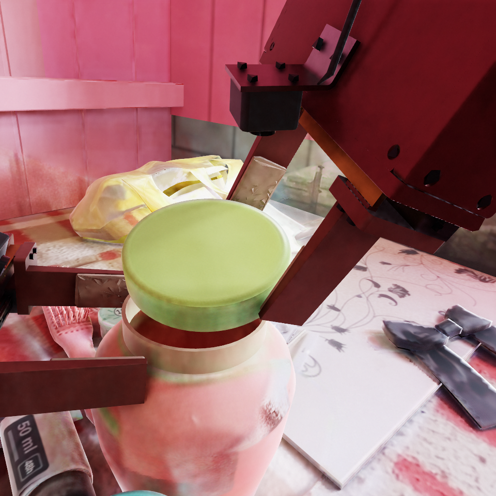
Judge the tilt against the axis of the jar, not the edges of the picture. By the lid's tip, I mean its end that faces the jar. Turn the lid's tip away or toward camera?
toward
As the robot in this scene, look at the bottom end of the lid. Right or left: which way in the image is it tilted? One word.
right
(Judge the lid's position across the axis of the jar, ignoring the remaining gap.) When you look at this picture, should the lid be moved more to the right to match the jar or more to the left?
left
